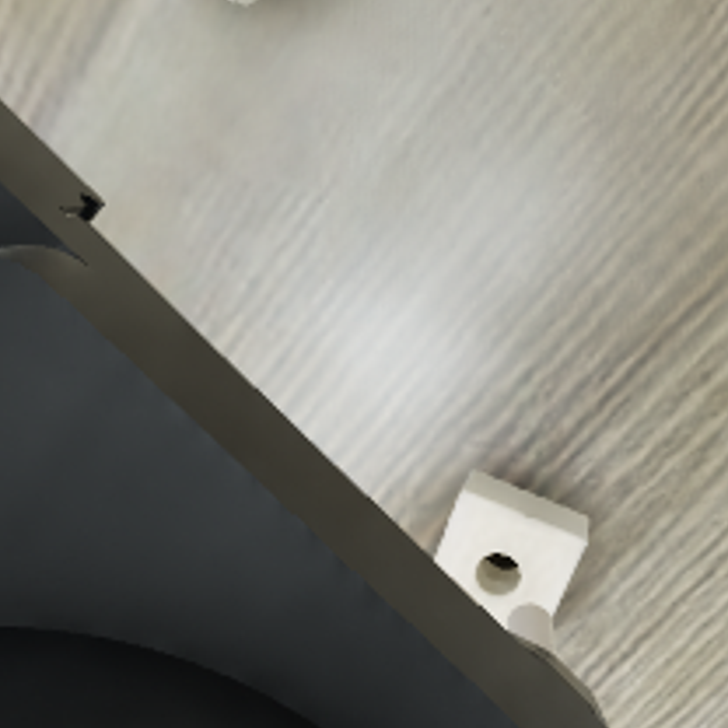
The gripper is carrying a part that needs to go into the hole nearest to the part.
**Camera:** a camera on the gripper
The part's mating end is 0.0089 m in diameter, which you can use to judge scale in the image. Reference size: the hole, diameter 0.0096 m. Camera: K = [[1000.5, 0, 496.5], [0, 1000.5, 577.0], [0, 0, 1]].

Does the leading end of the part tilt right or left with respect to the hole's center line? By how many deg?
Unclear from this view: probably between 24.0° left and 5.0° right. I'd look again from closer, or from another side.
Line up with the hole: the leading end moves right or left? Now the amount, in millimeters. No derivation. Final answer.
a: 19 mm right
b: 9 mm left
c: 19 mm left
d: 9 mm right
b
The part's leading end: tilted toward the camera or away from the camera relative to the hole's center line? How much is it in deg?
Unclear from this view: probably between 11.0° toward and 20.0° away. I'd look again from closer, or from another side.
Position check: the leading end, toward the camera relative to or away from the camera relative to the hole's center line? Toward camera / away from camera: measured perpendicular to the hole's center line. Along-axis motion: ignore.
Toward
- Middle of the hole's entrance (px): (497,575)
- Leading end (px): (529,622)
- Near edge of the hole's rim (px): (503,554)
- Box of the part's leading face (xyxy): [506, 601, 552, 642]
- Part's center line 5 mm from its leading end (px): (530,634)
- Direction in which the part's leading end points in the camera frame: [0.01, -0.44, 0.90]
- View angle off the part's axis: 28.4°
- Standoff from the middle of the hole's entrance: 24 mm
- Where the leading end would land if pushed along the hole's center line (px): (539,574)
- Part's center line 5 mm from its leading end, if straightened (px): (527,633)
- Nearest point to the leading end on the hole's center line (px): (483,622)
